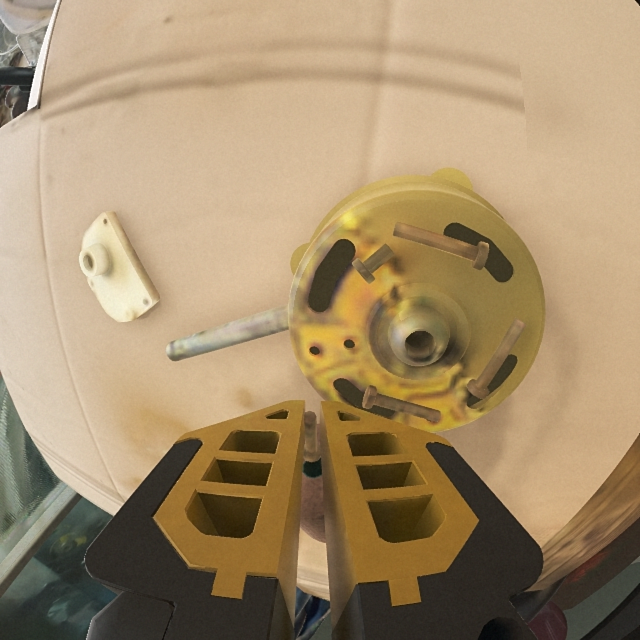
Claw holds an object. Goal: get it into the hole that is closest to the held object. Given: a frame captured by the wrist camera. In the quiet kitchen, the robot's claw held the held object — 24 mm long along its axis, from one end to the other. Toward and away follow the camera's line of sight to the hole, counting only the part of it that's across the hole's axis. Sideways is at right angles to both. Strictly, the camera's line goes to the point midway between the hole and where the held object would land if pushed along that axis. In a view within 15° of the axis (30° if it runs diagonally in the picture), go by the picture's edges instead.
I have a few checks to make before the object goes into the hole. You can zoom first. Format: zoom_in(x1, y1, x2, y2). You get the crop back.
zoom_in(250, 380, 360, 490)
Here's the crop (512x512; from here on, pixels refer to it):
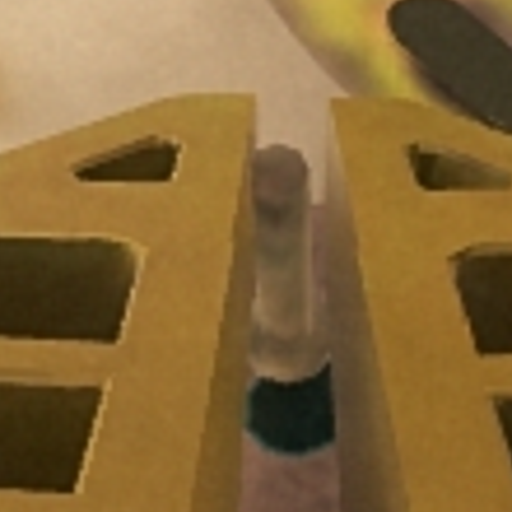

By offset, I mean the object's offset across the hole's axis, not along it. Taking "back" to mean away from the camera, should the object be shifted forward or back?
forward

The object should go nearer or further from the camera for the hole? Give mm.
Nearer, 2 mm.

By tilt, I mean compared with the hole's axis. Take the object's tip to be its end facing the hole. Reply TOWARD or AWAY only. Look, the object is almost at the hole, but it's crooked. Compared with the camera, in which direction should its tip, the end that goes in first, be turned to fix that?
TOWARD

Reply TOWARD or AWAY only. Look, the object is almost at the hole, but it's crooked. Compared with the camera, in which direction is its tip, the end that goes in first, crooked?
AWAY

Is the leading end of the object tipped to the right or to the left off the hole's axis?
Left

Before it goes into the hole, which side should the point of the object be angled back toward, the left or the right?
It should be angled back toward the right.

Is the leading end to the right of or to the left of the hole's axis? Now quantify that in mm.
2 mm right

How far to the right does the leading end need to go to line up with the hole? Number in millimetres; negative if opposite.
-2

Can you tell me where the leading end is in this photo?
(287, 341)

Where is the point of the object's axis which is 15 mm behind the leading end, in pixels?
(281, 240)

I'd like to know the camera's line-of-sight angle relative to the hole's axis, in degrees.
32

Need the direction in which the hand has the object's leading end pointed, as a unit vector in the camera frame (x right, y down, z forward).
[0.00, 0.75, 0.66]

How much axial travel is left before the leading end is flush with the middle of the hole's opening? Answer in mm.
5 mm

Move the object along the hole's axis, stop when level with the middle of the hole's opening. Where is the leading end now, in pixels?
(305, 372)

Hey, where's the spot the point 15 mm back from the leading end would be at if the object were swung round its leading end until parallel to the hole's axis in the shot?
(223, 229)
